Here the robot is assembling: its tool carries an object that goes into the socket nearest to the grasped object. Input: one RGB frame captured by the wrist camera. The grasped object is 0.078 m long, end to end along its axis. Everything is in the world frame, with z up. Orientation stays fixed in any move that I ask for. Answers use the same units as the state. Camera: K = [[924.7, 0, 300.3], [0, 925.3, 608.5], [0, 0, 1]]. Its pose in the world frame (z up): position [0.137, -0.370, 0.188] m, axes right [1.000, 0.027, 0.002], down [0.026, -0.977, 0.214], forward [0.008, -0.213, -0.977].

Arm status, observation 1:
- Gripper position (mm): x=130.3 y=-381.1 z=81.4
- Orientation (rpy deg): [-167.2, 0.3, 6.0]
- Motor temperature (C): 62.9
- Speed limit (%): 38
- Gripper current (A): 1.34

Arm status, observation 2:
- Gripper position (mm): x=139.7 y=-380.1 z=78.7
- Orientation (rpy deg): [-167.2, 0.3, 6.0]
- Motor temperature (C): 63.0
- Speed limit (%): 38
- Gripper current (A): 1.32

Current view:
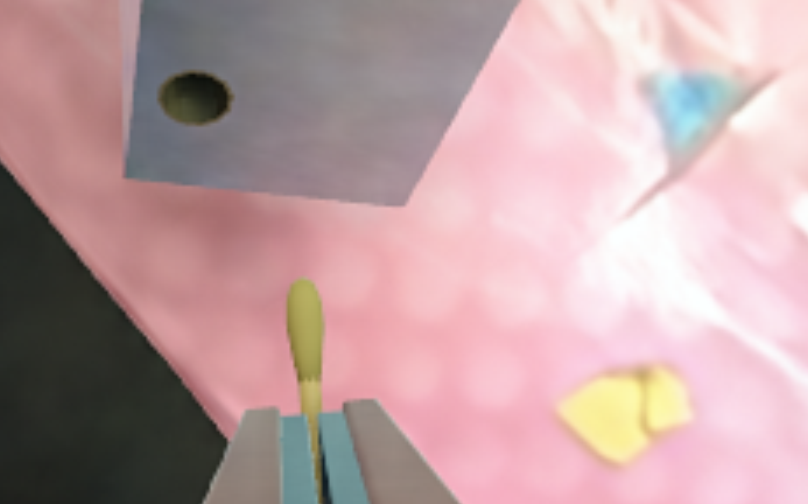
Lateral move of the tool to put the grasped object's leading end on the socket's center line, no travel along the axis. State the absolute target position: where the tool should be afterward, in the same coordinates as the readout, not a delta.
x=127.6 y=-379.4 z=82.8
